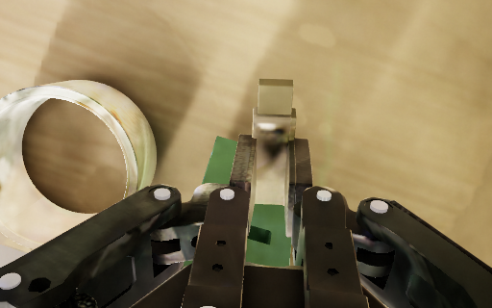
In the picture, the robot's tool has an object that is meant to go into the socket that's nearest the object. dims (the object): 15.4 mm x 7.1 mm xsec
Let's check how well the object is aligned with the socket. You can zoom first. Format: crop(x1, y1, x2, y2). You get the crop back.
crop(170, 90, 370, 290)
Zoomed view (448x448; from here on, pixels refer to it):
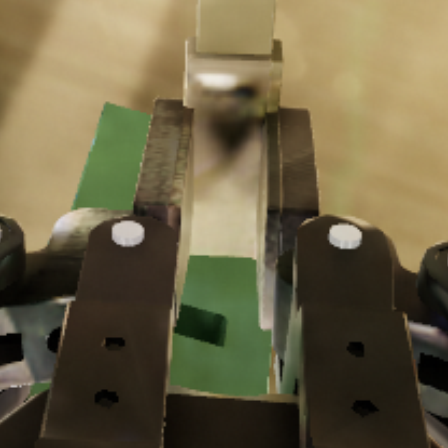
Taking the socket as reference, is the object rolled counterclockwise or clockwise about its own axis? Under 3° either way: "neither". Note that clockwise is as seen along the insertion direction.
counterclockwise
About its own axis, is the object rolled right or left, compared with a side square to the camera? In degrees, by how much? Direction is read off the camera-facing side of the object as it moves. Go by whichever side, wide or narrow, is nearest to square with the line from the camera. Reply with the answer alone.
right, 3°
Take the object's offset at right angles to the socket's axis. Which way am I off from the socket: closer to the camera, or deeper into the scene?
Closer to the camera.
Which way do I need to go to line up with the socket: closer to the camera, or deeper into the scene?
Deeper into the scene.
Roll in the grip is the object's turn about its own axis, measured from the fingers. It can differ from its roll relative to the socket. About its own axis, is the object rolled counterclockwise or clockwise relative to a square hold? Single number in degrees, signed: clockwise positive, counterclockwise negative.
-2
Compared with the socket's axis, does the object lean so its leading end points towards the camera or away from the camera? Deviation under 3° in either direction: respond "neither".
away
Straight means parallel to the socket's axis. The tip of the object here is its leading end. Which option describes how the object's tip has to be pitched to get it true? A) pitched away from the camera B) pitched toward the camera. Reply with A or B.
B
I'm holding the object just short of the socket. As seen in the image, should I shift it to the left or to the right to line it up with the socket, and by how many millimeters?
To the left, 1.2 mm
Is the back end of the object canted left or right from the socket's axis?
left
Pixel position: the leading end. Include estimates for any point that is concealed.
(221, 245)
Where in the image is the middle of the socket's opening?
(185, 320)
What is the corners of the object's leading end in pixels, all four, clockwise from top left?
(180, 230), (262, 233), (264, 260), (179, 257)
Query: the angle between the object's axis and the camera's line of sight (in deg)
45°
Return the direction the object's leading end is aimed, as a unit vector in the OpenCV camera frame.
[-0.02, 0.77, 0.64]
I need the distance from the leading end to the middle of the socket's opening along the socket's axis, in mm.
23.2 mm
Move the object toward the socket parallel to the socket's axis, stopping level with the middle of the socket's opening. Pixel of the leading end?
(189, 327)
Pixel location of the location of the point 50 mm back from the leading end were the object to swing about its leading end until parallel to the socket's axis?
(308, 22)
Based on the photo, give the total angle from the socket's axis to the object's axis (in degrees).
13°
